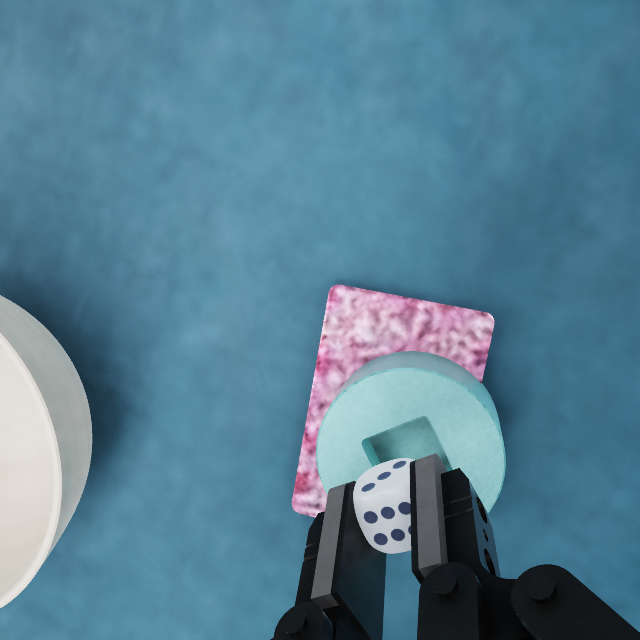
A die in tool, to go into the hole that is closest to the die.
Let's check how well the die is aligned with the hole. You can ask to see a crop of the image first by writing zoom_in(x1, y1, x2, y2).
zoom_in(330, 350, 530, 550)
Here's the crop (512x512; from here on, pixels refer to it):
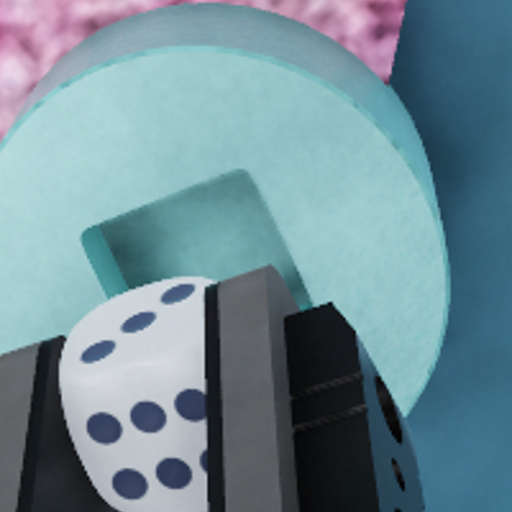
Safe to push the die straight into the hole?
Not yet. Tilt the die's back end 6 deg towards the camera, pivoting on its leading end. Turn it 3 deg counterclockwise, as seen from its back end. Then push it straight in.
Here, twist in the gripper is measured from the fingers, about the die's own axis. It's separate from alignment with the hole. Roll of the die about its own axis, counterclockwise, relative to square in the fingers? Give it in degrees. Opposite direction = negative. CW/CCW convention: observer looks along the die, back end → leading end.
-2
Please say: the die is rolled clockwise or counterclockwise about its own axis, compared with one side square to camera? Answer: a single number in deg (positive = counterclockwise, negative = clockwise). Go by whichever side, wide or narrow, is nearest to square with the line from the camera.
31
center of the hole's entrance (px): (200, 281)
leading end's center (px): (179, 350)
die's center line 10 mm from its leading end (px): (170, 401)
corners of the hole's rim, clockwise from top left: (75, 232), (247, 163), (327, 331), (154, 395)
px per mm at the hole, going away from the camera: 7.9
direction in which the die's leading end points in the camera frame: [0.20, -0.28, 0.94]
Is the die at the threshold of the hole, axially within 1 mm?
no
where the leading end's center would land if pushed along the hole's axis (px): (192, 279)
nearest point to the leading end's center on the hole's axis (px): (187, 352)
